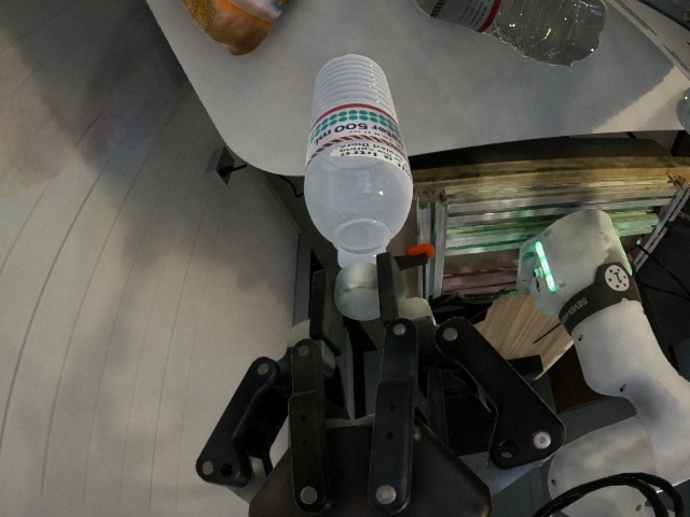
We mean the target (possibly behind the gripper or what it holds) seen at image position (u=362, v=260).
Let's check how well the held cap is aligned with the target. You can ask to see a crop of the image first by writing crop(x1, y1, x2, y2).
crop(310, 200, 430, 320)
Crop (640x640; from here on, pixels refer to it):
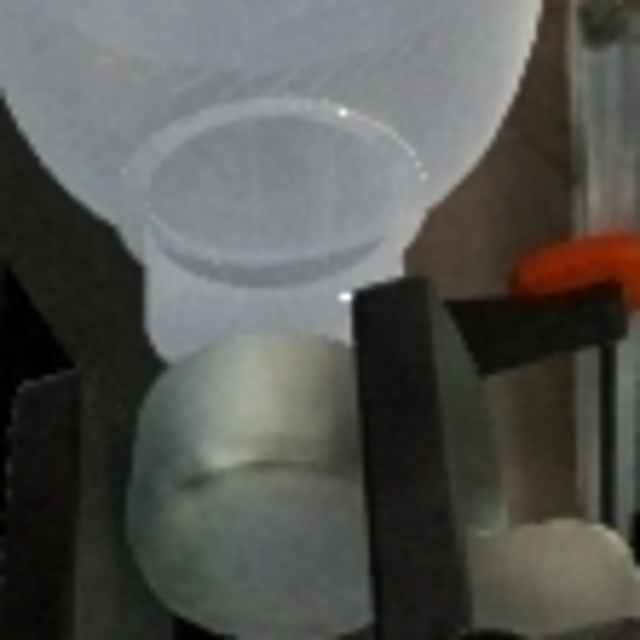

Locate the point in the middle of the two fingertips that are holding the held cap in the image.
(258, 386)

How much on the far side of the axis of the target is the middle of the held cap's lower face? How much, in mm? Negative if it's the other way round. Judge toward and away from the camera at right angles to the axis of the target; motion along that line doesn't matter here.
5.7

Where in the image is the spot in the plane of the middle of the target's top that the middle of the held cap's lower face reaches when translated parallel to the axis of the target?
(279, 356)

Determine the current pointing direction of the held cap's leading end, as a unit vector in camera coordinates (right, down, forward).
[0.06, -0.67, 0.74]

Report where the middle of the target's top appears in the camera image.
(277, 321)

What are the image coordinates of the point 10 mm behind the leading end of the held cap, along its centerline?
(281, 522)

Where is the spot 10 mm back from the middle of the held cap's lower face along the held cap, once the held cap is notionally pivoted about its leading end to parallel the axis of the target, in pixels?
(289, 536)

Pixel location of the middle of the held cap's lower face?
(284, 440)

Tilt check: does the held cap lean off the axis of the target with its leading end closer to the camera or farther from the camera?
farther

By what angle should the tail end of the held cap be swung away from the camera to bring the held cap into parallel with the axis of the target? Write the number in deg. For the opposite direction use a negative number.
13.0

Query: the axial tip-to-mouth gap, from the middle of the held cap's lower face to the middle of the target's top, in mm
9.3 mm
